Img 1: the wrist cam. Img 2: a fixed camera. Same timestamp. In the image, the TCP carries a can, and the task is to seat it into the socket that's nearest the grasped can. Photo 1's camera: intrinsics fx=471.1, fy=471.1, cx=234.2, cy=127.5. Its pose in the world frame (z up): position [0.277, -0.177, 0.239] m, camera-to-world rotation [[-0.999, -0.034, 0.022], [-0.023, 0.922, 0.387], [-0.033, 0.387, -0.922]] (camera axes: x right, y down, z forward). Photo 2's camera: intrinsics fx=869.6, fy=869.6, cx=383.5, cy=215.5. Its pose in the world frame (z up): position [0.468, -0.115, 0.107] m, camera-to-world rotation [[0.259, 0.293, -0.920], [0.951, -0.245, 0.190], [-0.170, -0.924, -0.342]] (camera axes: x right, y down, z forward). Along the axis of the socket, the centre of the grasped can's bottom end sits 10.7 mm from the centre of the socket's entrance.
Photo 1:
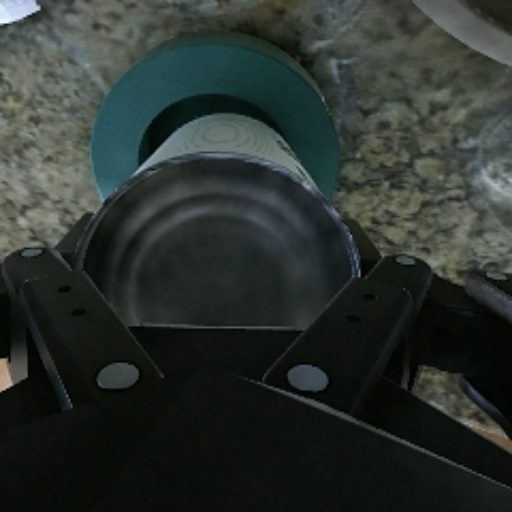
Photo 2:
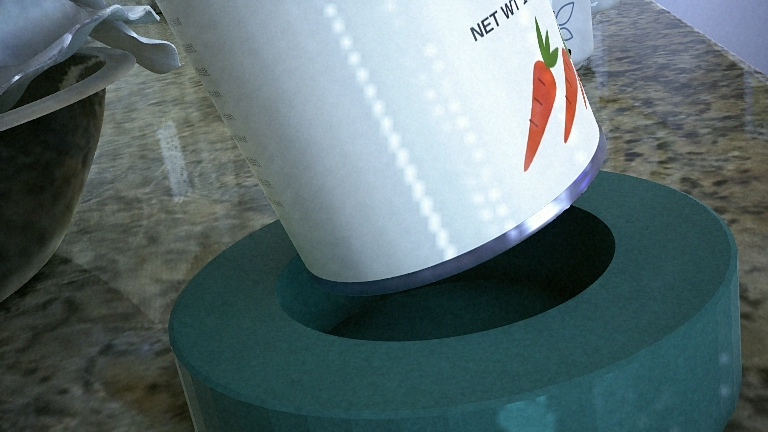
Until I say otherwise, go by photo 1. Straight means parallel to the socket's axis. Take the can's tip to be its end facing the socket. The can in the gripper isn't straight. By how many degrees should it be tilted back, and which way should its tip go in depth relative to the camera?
15.7°, tip toward the camera
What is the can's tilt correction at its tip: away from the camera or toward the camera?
The tip needs 15.7° toward the camera.
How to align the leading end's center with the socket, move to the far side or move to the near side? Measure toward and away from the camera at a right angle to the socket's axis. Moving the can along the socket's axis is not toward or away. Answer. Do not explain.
near side
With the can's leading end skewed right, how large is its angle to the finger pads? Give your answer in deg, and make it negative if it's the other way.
0.4
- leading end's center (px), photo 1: (225,188)
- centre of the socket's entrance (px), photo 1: (214,166)
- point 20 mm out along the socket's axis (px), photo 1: (211,186)
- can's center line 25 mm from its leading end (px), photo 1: (224,202)
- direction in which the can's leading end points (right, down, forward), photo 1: [0.00, -0.12, 0.99]
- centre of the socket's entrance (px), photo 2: (441,256)
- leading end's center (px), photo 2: (450,198)
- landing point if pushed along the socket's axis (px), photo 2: (456,240)
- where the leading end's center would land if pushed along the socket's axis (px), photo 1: (226,177)
